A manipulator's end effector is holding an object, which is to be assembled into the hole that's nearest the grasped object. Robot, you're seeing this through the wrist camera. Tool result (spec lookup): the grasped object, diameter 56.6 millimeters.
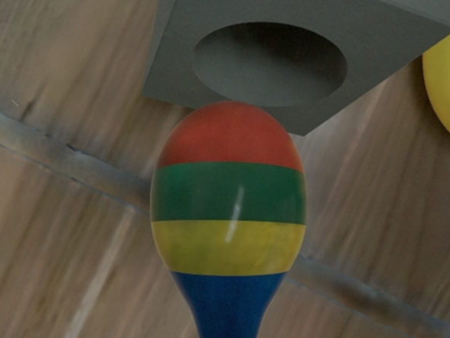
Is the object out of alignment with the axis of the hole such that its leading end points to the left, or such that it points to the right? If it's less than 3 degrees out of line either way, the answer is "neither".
Left

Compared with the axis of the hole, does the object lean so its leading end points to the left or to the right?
Left

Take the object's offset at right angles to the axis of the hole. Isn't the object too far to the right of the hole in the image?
No

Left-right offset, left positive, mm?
13.1 mm

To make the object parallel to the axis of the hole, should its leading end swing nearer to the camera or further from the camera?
Further

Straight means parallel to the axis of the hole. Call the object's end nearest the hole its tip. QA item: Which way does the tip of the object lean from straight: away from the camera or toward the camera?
The tip leans 10.3° toward the camera.

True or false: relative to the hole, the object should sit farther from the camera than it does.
False

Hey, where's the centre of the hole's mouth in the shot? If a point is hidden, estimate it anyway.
(268, 70)

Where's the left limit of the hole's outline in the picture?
(191, 62)

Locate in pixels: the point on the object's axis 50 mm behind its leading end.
(228, 237)

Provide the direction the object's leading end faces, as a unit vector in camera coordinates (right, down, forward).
[0.00, -0.99, 0.15]

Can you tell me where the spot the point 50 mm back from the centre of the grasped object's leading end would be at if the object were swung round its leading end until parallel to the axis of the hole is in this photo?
(213, 234)

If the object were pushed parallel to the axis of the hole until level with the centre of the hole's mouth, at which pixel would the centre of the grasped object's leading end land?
(233, 71)
